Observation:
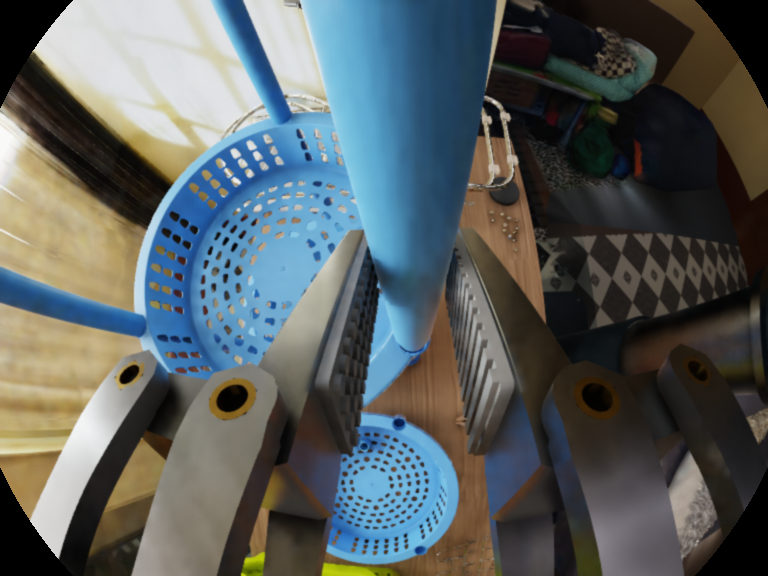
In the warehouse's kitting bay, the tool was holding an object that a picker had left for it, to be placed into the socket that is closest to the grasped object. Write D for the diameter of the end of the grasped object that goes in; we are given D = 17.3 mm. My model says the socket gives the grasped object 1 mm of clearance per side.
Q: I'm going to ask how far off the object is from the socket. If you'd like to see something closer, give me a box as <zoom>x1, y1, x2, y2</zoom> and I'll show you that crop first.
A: <zoom>360, 280, 460, 380</zoom>
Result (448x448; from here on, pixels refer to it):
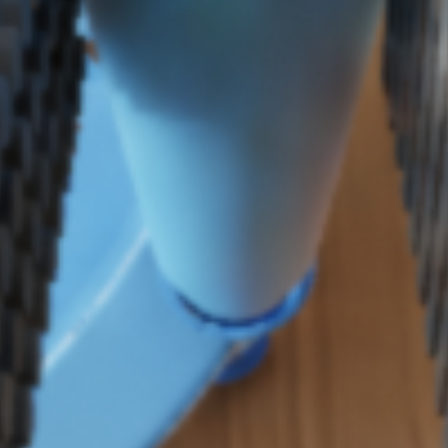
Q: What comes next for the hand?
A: Swing the object's top 7 degrees toward the bottom of the picture, pivoting on its leading end. Then slide it straight in.
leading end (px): [235, 260]
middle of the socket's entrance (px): [236, 259]
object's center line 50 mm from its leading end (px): [235, 156]
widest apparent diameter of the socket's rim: 138 px
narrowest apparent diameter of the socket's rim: 136 px
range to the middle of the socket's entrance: 18.6 cm
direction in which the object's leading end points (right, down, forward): [0.09, 0.38, 0.92]
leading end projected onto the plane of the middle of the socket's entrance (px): [235, 262]
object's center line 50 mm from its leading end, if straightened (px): [245, 217]
